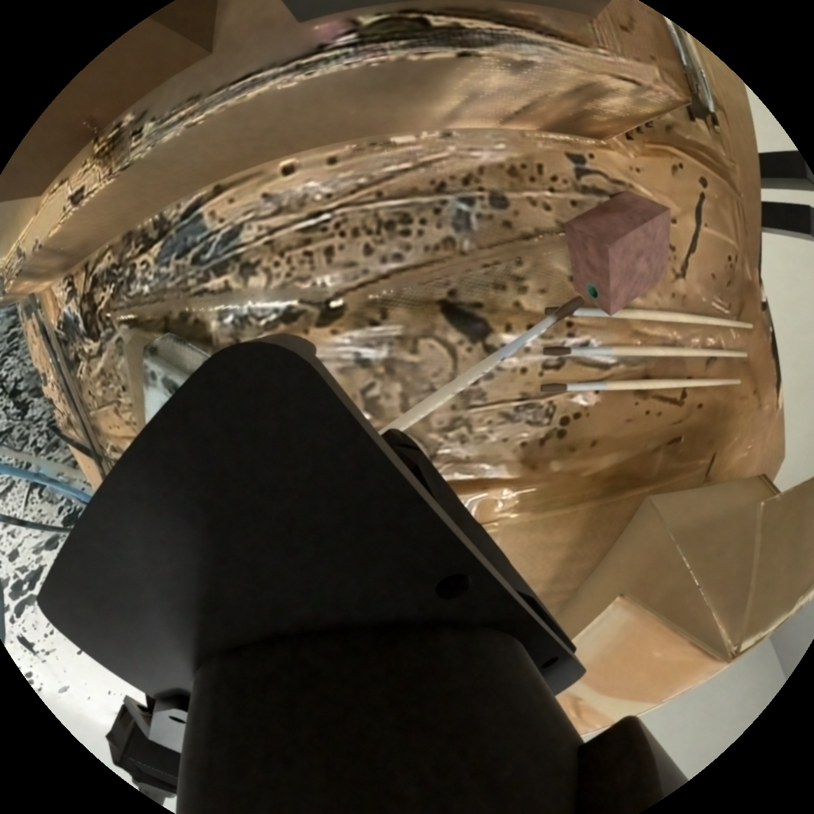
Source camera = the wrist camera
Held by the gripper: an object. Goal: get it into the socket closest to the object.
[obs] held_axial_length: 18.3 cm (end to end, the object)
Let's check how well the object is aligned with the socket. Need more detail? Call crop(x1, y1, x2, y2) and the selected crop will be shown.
crop(520, 220, 650, 350)
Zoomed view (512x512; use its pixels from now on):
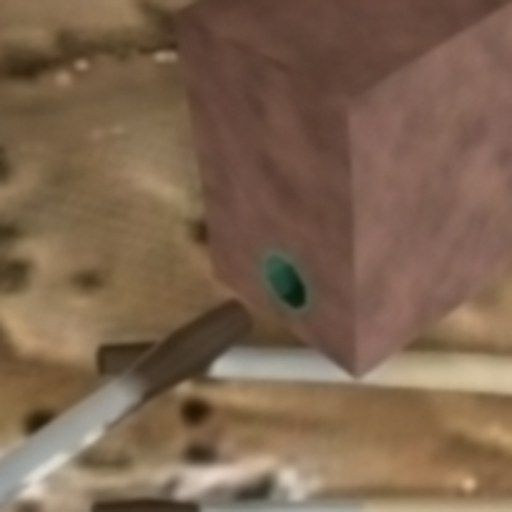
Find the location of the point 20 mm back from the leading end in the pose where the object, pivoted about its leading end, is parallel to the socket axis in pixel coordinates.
[101, 408]
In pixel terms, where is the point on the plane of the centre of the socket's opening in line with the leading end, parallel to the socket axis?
[319, 261]
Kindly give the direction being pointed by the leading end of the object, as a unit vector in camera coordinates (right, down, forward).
[0.82, -0.56, -0.12]
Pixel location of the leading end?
[240, 314]
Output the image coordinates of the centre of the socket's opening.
[285, 282]
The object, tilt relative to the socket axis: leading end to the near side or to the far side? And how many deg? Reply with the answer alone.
0°
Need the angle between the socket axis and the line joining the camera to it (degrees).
59
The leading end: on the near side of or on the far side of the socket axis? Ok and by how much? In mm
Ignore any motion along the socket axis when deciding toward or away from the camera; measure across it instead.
8.9 mm to the near side
